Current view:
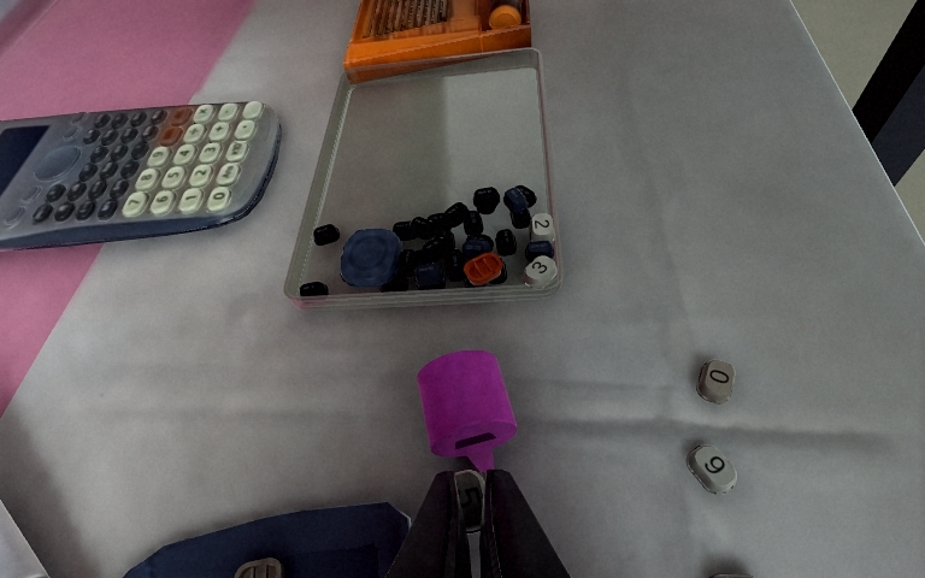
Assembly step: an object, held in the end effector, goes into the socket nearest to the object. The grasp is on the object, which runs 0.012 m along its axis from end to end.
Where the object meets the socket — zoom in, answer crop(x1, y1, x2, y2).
crop(370, 408, 540, 578)
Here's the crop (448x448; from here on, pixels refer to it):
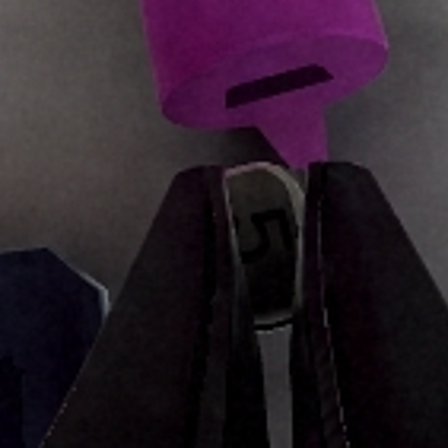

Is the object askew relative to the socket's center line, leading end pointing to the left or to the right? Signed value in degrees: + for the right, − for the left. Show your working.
Leading end at x=242, y=162
10 mm back along its center line: x=273, y=301
If it were straight, that would be at x=273, y=300
The difference has a component of 0.0 px to the left
At about 13.96 px/mm, that's 0.0 / 13.96 = 0.0 mm
Its rear end leans asin(0.0 / 10) = 0° that way
Answer: 0

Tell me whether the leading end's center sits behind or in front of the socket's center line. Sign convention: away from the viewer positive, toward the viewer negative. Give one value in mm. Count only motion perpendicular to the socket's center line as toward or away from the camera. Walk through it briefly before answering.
Leading end at x=242, y=162, socket at x=276, y=84
Gap along the axis ≈ 6.2 mm
Pushed straight in, it lands at x=225, y=83
Its miss has a component of 14.2 px toward the viewer
Scale that way ≈ 4.09 px/mm
Offset = 14.2 / 4.09 = 3.5 mm
Answer: -3.5

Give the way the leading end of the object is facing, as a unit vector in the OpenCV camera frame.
[-0.22, -0.81, 0.54]
